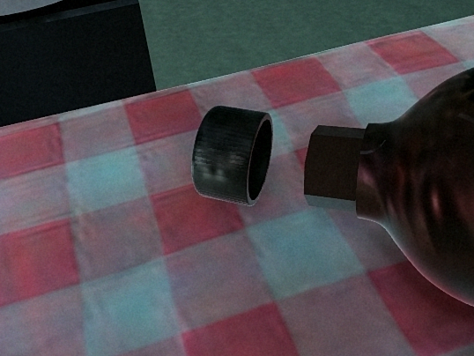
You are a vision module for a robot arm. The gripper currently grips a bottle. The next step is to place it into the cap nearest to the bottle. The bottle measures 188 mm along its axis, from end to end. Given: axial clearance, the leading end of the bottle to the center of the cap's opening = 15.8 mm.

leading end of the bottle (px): [313, 165]
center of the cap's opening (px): [260, 160]
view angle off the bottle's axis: 78°
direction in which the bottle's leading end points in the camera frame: [-0.91, -0.11, 0.40]
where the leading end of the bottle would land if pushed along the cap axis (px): [260, 155]

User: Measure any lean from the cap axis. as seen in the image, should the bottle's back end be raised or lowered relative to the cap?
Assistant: it should be lowered.

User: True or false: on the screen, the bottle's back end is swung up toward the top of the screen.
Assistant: True

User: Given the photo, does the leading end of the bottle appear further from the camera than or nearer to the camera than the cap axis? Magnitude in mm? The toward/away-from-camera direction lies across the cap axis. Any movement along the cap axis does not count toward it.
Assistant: 0.9 mm nearer

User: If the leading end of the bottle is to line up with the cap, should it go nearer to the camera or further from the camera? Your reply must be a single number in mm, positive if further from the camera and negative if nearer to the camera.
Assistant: +0.9

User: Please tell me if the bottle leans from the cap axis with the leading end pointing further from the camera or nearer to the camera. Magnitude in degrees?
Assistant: 5° further

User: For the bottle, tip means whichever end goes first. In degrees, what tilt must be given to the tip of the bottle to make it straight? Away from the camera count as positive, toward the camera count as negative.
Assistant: -5°
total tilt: 7°
